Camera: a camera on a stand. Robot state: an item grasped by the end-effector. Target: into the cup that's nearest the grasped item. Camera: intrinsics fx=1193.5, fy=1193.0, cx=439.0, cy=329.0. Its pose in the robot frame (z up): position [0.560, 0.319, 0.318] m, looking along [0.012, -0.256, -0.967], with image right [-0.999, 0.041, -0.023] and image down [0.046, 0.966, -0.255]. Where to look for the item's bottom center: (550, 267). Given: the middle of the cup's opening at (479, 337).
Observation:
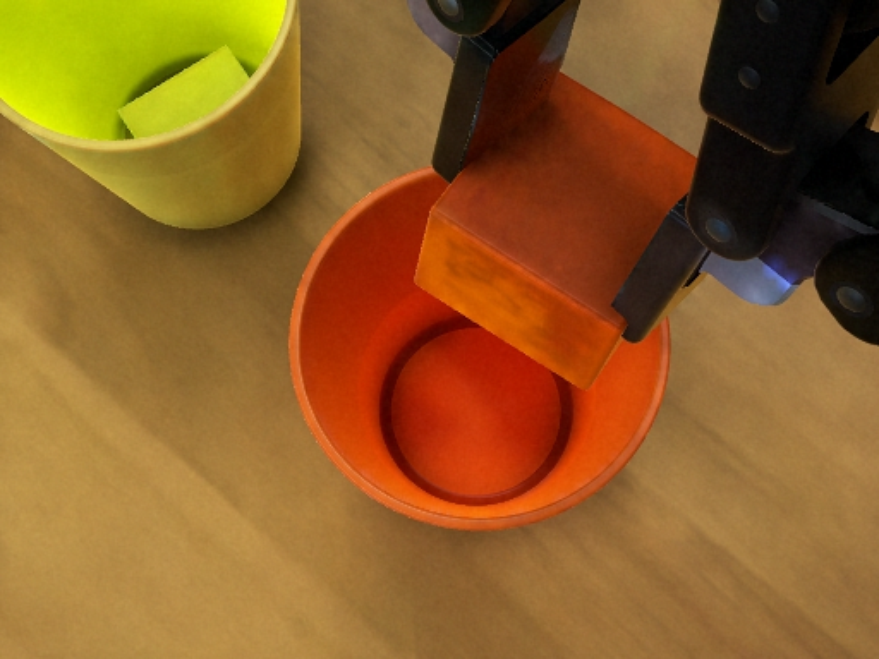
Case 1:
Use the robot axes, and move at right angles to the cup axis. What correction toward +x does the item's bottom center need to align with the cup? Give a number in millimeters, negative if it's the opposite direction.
13.2
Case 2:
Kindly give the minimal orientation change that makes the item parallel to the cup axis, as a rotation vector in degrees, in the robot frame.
[-9, 8, 0]
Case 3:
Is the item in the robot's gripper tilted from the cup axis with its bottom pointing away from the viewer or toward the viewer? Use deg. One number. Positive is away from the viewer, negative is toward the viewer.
-11
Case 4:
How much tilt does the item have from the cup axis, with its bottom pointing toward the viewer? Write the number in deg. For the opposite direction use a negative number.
11
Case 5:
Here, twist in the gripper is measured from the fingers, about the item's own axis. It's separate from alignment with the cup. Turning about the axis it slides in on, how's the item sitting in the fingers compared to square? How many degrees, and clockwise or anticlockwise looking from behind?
10 degrees anticlockwise
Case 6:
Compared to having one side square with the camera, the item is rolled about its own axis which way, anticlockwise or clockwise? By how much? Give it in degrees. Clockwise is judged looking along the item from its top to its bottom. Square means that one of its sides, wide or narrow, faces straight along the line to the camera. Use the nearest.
10° clockwise
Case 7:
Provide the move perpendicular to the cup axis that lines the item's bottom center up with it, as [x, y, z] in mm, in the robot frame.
[13.2, 6.7, 0.0]
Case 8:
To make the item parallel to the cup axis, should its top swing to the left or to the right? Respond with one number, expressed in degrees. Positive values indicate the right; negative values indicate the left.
-7
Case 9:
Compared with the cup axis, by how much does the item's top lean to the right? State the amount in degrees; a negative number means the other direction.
7
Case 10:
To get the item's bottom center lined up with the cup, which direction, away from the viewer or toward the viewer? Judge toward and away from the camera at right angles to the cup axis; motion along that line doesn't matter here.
toward
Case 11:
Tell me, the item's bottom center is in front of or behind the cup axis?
behind
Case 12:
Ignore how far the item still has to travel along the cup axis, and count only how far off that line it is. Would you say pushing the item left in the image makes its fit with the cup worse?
No
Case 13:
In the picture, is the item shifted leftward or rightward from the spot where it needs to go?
It's shifted rightward.
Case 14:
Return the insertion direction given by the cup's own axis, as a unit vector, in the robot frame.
[0.00, 0.00, -1.00]
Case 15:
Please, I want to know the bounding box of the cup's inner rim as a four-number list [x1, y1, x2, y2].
[300, 171, 658, 517]
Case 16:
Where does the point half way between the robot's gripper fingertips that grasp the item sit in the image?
(565, 223)
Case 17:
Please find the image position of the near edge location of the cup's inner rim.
(454, 516)
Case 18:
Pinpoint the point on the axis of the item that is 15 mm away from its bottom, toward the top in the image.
(567, 227)
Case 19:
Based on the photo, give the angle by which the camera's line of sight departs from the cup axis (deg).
14
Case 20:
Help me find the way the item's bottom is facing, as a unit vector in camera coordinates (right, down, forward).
[-0.12, 0.41, 0.91]
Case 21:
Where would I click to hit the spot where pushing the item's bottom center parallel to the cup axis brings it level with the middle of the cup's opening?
(542, 303)
